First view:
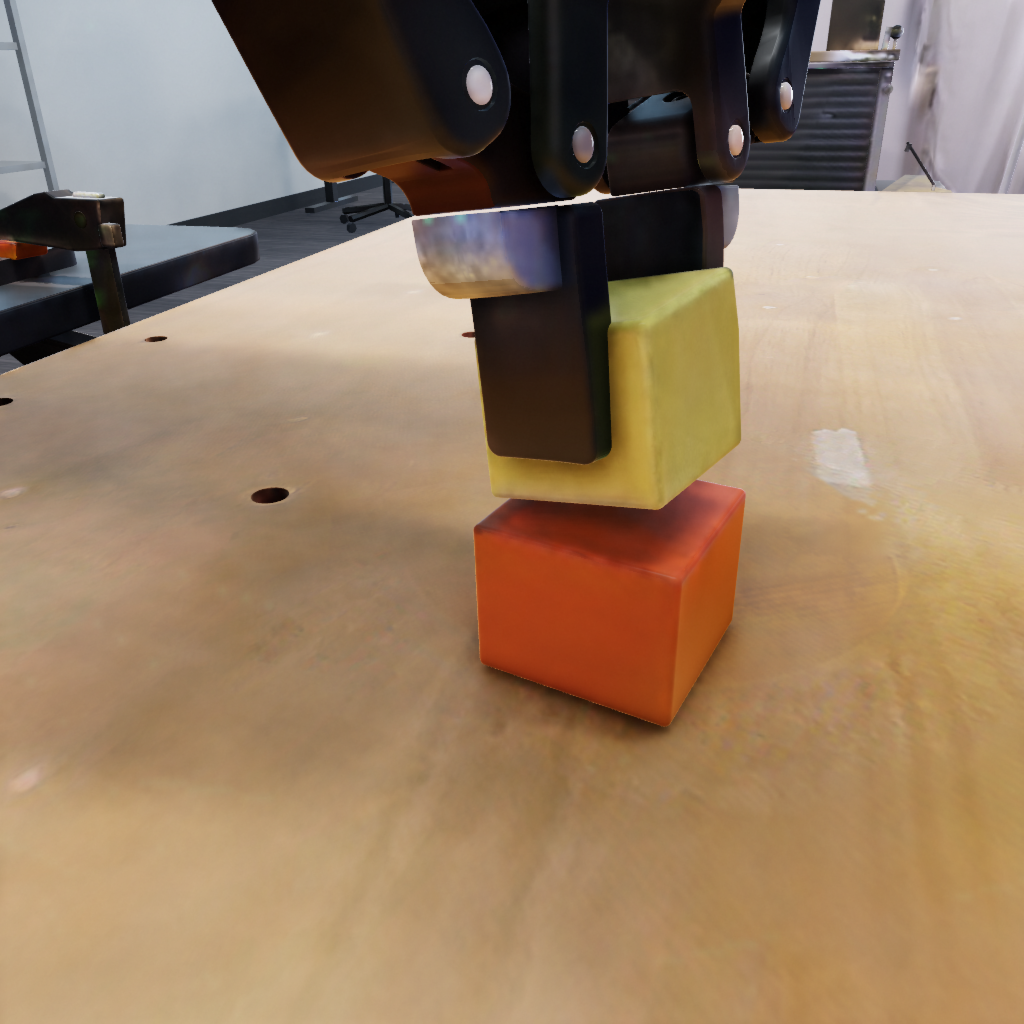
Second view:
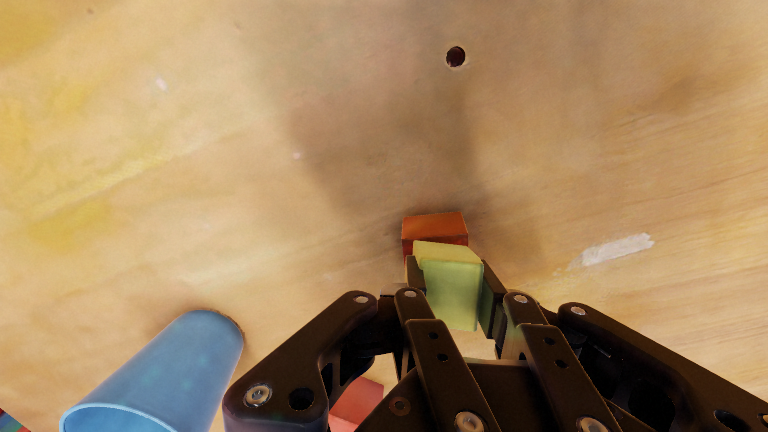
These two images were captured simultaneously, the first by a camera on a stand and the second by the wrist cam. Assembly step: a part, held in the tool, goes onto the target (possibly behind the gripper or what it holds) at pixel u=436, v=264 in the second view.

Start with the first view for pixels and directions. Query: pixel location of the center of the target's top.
(614, 506)
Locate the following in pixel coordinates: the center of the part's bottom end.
(618, 471)
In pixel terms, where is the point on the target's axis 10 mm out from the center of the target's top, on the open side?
(616, 453)
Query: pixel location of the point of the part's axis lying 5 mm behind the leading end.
(612, 444)
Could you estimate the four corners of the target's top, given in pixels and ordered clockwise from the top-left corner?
(467, 527), (566, 450), (750, 486), (679, 581)
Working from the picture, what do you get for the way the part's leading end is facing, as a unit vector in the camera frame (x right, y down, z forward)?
[0.21, 0.91, 0.35]
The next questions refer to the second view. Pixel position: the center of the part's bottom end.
(438, 271)
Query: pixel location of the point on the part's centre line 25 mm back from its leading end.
(441, 291)
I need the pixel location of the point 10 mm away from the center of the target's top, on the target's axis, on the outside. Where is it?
(437, 274)
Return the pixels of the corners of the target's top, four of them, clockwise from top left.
(399, 239), (468, 232), (470, 288), (407, 292)
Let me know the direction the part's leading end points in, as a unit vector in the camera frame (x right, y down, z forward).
[0.11, -0.21, 0.97]
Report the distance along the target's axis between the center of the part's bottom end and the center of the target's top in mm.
6.4 mm
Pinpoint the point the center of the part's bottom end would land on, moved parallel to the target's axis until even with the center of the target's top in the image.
(437, 264)
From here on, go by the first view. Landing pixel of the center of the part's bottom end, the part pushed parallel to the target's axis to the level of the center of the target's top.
(616, 505)
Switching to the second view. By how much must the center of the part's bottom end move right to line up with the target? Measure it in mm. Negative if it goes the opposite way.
-0.5
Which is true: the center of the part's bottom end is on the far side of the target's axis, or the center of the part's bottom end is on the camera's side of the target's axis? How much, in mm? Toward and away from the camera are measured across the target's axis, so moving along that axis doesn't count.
Far side, 0.2 mm
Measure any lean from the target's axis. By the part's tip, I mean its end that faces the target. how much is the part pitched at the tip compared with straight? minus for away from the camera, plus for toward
-13°
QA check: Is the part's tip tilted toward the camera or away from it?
The tip is tilted 13° away from the camera.
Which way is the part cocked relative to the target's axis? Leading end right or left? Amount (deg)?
0°
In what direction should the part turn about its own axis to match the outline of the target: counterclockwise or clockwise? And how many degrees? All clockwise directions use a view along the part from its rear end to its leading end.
Counterclockwise, 9°
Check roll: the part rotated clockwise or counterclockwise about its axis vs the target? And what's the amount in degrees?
Clockwise, 9°
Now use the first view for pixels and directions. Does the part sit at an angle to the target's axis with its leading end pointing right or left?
Right
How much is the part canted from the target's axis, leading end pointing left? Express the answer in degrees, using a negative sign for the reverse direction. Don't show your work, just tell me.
-12
